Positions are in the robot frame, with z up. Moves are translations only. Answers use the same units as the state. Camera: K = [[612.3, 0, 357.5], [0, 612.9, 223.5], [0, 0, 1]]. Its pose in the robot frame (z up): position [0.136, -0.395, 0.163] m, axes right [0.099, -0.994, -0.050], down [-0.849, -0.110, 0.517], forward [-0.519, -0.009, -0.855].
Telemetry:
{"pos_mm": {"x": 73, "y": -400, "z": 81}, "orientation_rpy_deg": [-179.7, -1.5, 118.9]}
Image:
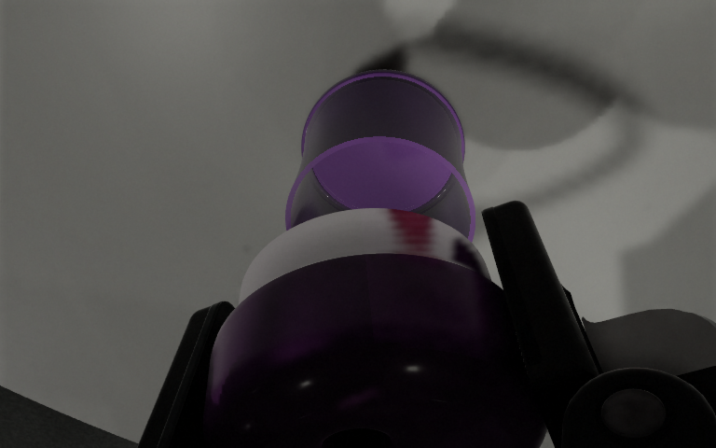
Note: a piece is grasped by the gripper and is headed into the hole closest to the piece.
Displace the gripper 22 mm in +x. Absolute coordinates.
{"x": 95, "y": -400, "z": 81}
